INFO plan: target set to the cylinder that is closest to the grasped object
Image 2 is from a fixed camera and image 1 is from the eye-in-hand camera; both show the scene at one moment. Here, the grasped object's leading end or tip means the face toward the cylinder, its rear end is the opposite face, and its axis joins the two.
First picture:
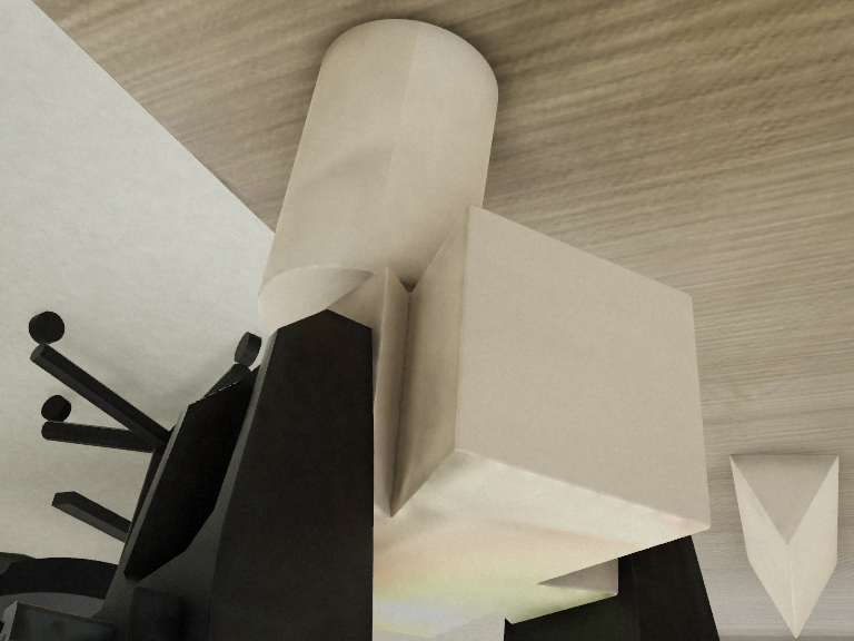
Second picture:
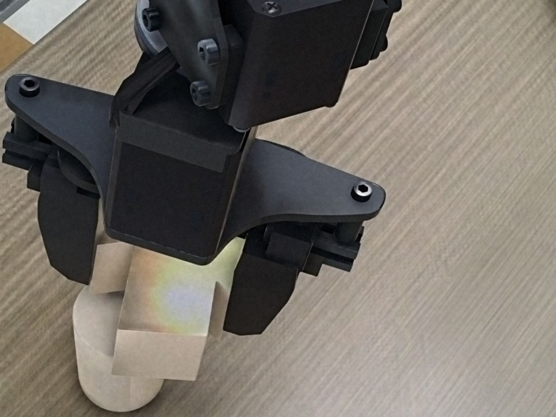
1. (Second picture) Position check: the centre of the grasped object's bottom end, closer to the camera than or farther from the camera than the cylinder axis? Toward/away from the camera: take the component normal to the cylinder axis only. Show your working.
The second picture: leading end at (164, 291), cylinder at (120, 313)
The first picture: leading end at (458, 360), cylinder at (358, 326)
Let g be the gap along the axis, d the offset away from the second picture's camera, and s the offset to the right in the second picture
s ≈ 13.5 mm
In the second picture it looks 6.2 mm out along the axis: 0.43 g + 0.9 d - 0.04 s = 6.2
In the first picture it looks 1.8 mm out along the axis: 0.87 g - 0.49 d + 0.09 s = 1.8
Solving: g = 3.9 mm, d = 5.6 mm
Final answer: Farther
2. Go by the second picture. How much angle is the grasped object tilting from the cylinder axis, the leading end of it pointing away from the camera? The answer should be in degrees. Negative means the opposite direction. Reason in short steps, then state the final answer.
If it were straight, the grasped object would be seen about 27° from end-on
It's seen about 29° from end-on
Its rear end leans 29 - 27 = 2° farther from the camera, so its leading end points closer to the camera
Final answer: -2
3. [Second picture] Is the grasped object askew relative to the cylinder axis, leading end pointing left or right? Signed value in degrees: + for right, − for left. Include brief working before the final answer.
Leading end at (164, 291)
20 mm back along its center line: (170, 258)
If it were straight, that would be at (166, 261)
The difference has a component of 4.9 px right
At about 3.39 px/mm, that's 4.9 / 3.39 = 1.4 mm
Its rear end leans asin(1.4 / 20) = 4° that way, so its leading end points left
Final answer: -4
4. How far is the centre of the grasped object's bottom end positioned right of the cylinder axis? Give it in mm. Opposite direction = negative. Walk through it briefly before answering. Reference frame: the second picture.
Leading end at (164, 291), cylinder at (120, 313)
Gap along the axis ≈ 3.8 mm
Pushed straight on, it lands at (164, 296)
Its miss has a component of 43.8 px right
Scale that way ≈ 3.23 px/mm
Offset = 43.8 / 3.23 = 13.6 mm
Final answer: +13.6
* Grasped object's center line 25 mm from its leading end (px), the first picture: (449, 535)
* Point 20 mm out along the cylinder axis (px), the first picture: (331, 456)
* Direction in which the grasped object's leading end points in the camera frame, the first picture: [0.06, -0.85, 0.53]
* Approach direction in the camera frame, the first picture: [0.15, -0.85, 0.51]
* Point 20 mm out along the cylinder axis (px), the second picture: (119, 284)
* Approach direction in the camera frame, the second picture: [-0.10, 0.51, 0.86]
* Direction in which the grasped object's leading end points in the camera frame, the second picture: [-0.17, 0.54, 0.82]
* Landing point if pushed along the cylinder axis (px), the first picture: (462, 337)
